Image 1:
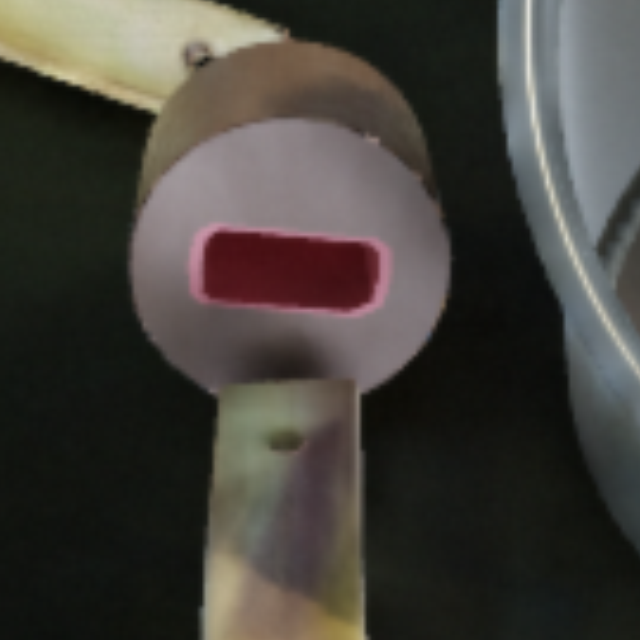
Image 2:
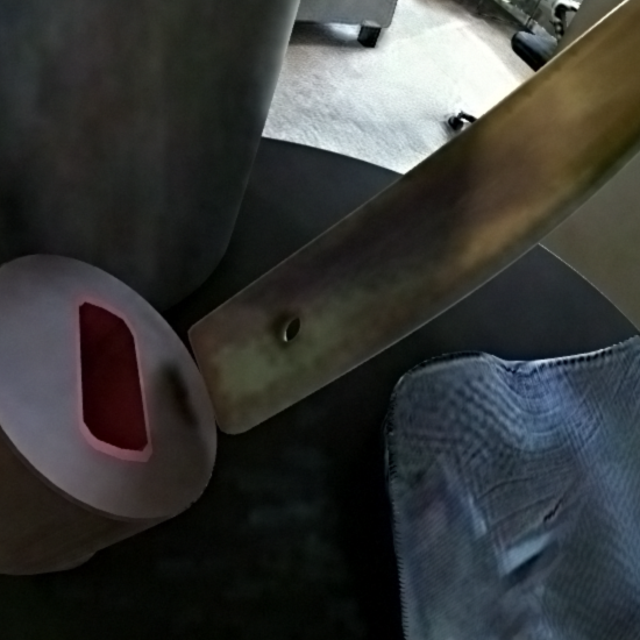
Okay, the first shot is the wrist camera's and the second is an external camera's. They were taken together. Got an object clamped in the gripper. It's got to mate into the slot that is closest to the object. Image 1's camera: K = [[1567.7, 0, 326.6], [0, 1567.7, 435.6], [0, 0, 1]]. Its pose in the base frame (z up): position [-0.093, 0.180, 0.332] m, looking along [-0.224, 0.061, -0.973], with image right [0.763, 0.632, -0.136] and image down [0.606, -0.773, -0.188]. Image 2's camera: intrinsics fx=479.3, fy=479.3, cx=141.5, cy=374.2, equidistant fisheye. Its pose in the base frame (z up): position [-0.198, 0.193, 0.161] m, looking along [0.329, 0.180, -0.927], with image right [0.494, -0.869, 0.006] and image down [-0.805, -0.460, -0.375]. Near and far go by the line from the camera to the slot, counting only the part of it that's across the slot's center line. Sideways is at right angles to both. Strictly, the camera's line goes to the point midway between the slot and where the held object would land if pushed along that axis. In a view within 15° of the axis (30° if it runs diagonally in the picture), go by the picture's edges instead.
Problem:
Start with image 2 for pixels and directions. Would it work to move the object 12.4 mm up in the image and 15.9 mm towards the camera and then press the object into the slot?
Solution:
No. Twist the object 10 deg clockwise, as seen from its rear end. Then make that move, and guide it straight in.
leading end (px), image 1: (289, 393)
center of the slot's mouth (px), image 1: (289, 271)
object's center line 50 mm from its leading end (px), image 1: (291, 565)
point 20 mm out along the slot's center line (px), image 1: (292, 327)
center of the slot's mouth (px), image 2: (111, 371)
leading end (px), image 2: (209, 382)
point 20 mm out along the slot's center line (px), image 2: (192, 303)
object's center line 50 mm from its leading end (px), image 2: (430, 225)
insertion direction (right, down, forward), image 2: [-0.64, 0.50, 0.58]
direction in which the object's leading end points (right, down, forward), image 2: [-0.64, 0.50, 0.58]
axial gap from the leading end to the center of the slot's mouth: 5.2 mm
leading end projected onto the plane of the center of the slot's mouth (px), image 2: (191, 395)
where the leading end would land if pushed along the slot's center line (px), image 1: (288, 378)
